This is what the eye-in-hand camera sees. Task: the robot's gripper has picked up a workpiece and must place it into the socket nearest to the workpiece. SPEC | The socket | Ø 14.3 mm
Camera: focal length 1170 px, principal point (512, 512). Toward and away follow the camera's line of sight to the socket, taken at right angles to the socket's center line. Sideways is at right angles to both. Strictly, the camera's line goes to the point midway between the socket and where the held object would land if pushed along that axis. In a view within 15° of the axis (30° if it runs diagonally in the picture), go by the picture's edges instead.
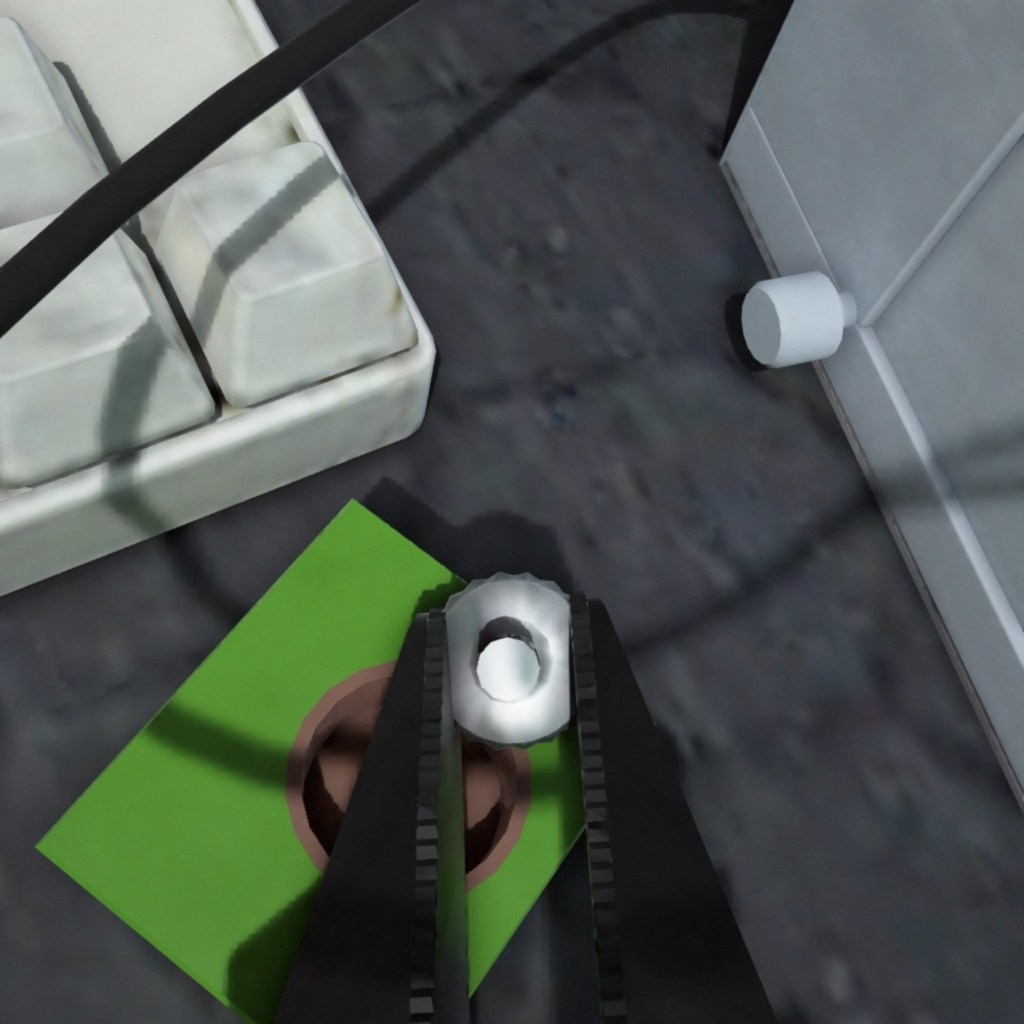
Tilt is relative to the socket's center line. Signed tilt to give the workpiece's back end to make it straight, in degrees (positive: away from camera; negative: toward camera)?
+23°
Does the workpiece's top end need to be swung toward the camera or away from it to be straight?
The top end needs to be swung away from the camera.
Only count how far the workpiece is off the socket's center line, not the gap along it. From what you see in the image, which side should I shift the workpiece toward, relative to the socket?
The left
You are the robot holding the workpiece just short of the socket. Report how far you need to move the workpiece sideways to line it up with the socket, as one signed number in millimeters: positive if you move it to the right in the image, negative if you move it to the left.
-2.8 mm
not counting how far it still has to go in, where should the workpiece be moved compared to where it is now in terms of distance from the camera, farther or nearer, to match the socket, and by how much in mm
nearer, 9.0 mm
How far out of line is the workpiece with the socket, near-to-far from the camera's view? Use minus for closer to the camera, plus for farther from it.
+9.0 mm
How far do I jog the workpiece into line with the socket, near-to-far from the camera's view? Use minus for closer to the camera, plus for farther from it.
-9.0 mm
